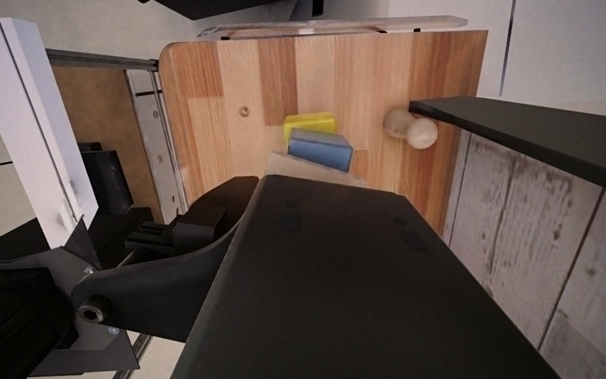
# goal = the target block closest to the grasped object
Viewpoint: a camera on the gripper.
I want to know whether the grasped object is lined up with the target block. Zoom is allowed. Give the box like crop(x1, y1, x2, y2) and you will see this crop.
crop(190, 60, 440, 310)
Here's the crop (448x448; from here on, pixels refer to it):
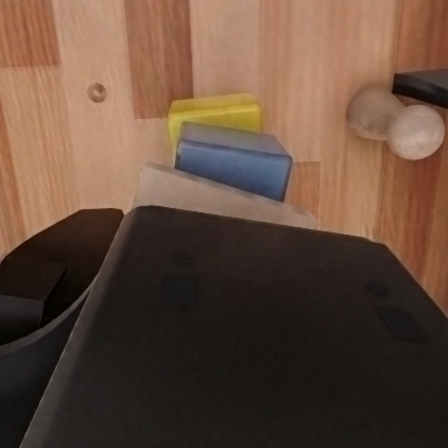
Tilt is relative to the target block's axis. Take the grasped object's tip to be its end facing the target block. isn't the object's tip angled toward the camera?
no
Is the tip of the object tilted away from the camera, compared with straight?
Yes
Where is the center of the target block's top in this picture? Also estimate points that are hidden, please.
(216, 258)
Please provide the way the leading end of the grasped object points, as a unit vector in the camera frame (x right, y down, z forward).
[-0.03, -0.26, 0.96]
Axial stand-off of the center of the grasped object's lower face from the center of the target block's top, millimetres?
5 mm
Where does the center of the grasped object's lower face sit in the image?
(205, 266)
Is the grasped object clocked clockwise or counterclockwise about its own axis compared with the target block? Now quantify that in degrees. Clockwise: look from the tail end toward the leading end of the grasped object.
Clockwise, 7°
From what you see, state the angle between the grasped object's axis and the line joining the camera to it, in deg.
19°
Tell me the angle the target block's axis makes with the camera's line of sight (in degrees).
25°
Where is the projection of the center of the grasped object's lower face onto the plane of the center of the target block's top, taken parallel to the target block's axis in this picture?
(205, 257)
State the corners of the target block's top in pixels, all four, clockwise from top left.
(177, 139), (296, 157), (248, 357), (148, 345)
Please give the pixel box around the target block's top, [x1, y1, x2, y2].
[148, 139, 296, 357]
